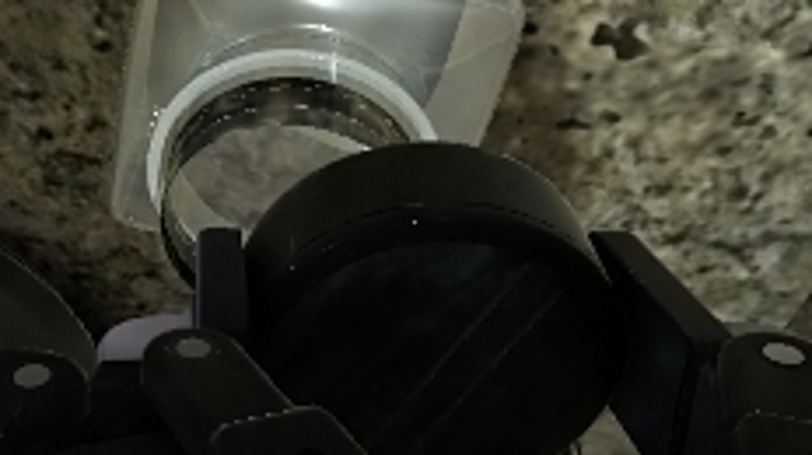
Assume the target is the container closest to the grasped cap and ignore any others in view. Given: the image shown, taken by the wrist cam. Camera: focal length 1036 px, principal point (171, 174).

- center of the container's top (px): (288, 234)
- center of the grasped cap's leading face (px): (408, 287)
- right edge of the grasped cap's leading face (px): (586, 280)
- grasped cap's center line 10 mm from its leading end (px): (418, 330)
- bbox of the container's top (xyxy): [153, 118, 429, 334]
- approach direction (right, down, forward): [0.14, -0.57, 0.81]
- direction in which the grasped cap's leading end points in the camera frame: [0.04, -0.54, 0.84]
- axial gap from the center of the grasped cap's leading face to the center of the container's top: 18.1 mm
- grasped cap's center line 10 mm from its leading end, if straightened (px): (411, 331)
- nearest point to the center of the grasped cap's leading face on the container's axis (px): (282, 303)
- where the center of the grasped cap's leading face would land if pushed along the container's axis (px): (404, 218)
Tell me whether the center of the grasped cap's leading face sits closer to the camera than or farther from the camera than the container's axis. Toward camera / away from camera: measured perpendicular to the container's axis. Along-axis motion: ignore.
closer
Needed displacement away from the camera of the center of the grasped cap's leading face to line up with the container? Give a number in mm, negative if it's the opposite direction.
4.1
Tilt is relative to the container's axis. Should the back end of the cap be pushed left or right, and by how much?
Left, 6°
